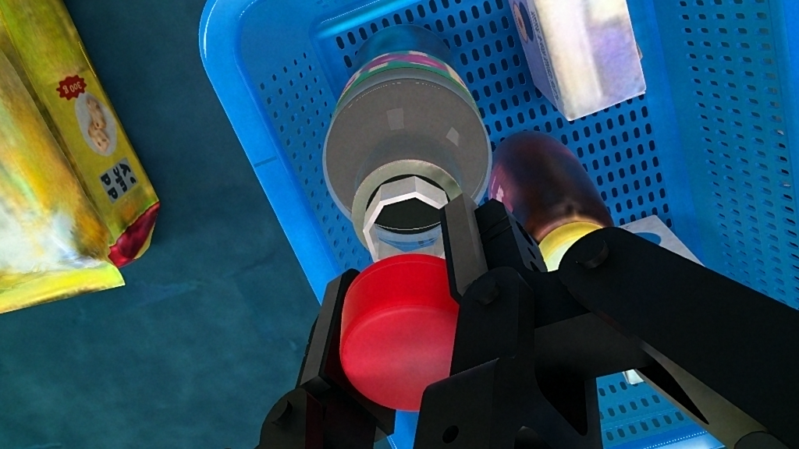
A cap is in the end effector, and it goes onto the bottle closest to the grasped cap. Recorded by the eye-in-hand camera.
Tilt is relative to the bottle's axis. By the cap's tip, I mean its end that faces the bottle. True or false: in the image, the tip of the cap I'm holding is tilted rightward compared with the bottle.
True
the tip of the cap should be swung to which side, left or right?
left
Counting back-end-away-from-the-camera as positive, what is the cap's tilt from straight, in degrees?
6 degrees
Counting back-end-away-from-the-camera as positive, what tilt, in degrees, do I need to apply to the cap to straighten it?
-6 degrees
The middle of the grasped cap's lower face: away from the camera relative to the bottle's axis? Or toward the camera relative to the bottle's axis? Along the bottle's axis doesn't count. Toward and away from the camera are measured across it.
Away
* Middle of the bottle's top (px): (410, 235)
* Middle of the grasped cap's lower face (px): (414, 312)
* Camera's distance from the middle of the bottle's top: 16.6 cm
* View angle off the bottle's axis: 25°
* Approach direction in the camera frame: [0.00, -0.41, 0.91]
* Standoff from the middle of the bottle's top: 35.8 mm
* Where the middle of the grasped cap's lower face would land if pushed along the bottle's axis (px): (411, 240)
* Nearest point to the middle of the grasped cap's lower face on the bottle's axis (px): (412, 305)
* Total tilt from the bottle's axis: 7°
